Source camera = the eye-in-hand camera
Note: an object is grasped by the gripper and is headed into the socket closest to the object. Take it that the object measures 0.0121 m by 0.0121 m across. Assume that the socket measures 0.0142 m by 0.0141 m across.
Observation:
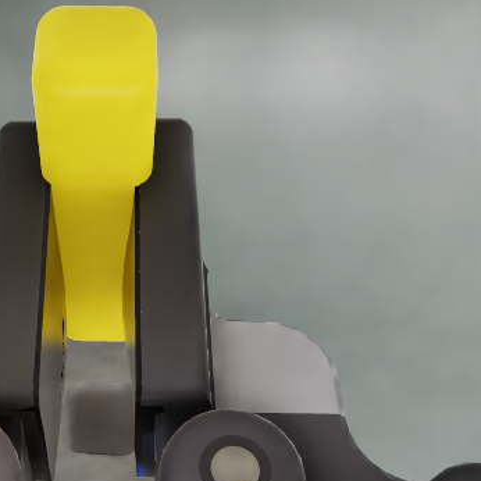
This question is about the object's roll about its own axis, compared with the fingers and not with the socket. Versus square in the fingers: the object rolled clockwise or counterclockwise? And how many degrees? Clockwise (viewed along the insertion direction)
1° clockwise
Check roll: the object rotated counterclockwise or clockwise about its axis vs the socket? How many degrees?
3° counterclockwise
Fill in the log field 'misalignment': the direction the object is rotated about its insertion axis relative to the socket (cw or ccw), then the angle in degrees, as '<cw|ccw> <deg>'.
ccw 3
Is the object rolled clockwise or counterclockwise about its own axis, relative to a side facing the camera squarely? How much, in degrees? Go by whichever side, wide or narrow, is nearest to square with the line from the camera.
2° clockwise
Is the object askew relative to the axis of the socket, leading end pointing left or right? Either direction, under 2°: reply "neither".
neither
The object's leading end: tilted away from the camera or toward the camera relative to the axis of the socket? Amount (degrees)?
4° away
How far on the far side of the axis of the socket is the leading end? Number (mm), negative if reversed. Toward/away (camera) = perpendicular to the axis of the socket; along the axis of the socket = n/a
3
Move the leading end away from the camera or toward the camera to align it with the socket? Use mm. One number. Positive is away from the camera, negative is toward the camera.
-3
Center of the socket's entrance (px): [102, 417]
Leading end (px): [100, 312]
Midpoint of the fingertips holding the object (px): [98, 174]
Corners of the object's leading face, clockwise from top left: [65, 280], [138, 280], [138, 346], [61, 345]
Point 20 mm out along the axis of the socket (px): [101, 360]
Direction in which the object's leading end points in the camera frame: [0.00, 0.56, 0.83]
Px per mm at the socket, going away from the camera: 5.1
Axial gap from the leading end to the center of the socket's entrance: 30 mm
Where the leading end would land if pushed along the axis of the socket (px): [102, 404]
